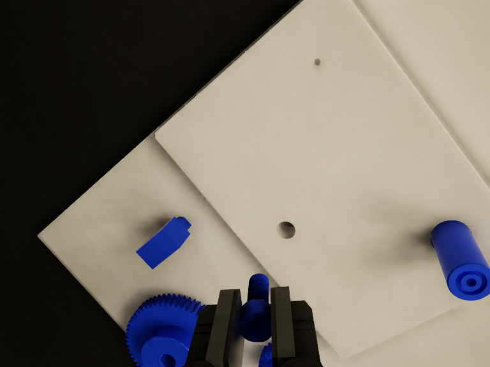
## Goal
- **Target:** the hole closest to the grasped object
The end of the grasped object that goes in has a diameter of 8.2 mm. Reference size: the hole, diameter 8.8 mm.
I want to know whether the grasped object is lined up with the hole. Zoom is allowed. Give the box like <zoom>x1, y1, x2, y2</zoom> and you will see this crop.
<zoom>180, 160, 350, 330</zoom>
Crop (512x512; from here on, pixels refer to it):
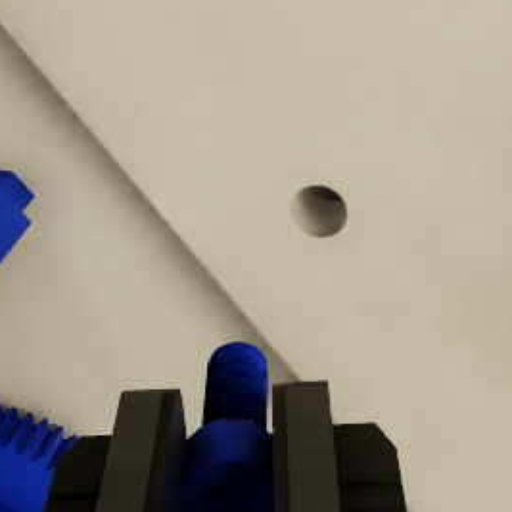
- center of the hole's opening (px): [318, 212]
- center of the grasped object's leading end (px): [237, 367]
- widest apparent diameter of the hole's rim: 57 px
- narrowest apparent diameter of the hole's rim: 50 px
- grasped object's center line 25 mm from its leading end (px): [231, 487]
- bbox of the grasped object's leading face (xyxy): [207, 341, 268, 393]
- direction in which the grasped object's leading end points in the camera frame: [0.06, -0.35, 0.93]
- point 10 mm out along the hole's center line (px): [308, 240]
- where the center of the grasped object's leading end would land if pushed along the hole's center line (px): [285, 239]
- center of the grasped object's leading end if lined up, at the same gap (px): [275, 336]

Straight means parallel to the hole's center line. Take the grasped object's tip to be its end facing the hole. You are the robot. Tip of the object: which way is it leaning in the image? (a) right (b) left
b

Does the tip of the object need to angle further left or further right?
Further right

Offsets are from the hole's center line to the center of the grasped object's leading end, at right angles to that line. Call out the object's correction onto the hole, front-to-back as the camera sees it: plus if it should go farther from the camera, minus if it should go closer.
-6.7 mm

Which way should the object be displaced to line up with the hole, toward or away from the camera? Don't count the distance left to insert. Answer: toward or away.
toward
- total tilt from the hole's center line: 10 degrees
